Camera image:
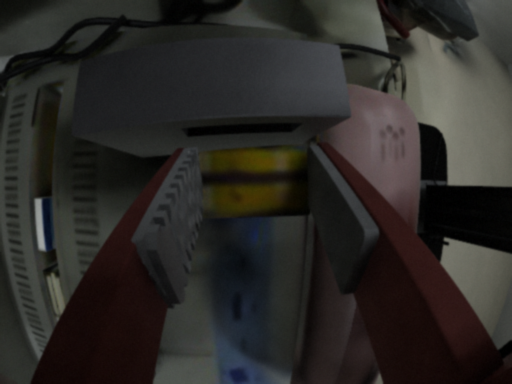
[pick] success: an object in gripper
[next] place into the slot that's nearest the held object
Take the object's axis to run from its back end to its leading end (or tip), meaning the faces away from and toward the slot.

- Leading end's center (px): (252, 148)
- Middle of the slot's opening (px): (241, 129)
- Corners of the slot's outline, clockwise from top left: (180, 127), (303, 123), (291, 132), (187, 136)
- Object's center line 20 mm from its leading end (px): (256, 208)
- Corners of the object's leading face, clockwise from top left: (197, 151), (307, 143), (301, 146), (205, 153)
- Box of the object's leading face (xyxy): [197, 143, 307, 153]
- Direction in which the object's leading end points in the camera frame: [-0.07, -0.99, -0.09]
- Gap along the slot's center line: 7 mm
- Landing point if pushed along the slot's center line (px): (251, 128)
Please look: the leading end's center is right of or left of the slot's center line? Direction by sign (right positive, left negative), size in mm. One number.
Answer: 3
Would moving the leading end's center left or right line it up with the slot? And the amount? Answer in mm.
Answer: Left, 3 mm
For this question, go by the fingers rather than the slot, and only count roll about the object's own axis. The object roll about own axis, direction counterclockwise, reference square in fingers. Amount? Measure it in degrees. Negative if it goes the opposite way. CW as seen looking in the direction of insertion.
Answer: 3
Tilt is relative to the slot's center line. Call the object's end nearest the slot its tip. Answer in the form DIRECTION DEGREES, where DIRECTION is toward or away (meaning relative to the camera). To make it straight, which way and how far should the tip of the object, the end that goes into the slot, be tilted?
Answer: away 3
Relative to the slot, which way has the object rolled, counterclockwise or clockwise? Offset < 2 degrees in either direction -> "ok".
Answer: Counterclockwise
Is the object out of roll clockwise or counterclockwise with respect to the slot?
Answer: Counterclockwise
